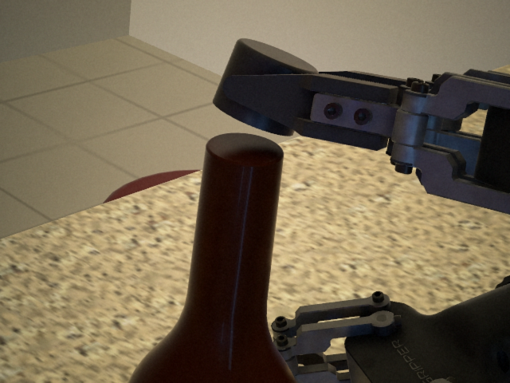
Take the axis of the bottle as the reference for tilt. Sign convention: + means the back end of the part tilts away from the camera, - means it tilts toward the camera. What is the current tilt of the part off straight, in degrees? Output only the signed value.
+10

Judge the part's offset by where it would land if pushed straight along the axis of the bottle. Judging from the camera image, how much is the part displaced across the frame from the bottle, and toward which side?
1.5 mm toward the right

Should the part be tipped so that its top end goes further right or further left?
left

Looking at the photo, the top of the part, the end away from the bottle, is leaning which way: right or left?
right

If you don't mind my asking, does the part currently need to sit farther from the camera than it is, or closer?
closer

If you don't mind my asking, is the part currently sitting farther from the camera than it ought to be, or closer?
farther

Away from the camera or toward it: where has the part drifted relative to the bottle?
Away from it
